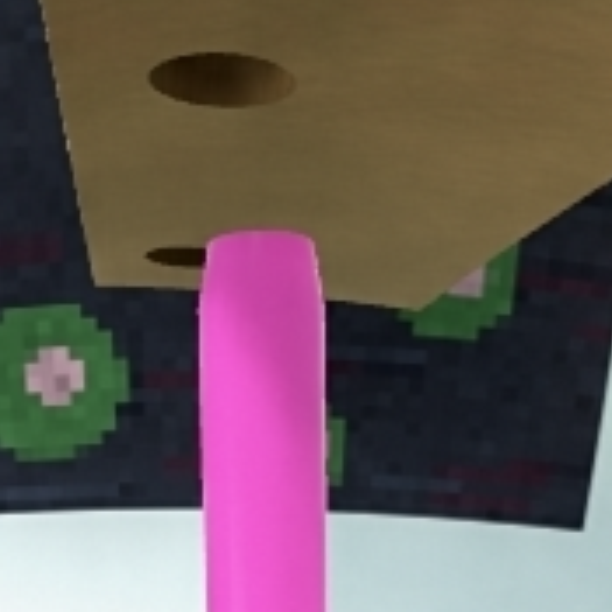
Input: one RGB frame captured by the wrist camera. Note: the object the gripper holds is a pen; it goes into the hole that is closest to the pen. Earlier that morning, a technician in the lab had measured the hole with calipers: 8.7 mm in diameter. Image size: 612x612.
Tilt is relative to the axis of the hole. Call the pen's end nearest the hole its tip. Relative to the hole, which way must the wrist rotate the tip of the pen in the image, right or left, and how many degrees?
Right, 5 degrees
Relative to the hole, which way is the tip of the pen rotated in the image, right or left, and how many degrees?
Left, 5 degrees
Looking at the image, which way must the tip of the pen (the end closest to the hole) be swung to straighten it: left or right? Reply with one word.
right
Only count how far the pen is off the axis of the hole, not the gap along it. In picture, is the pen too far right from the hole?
Yes
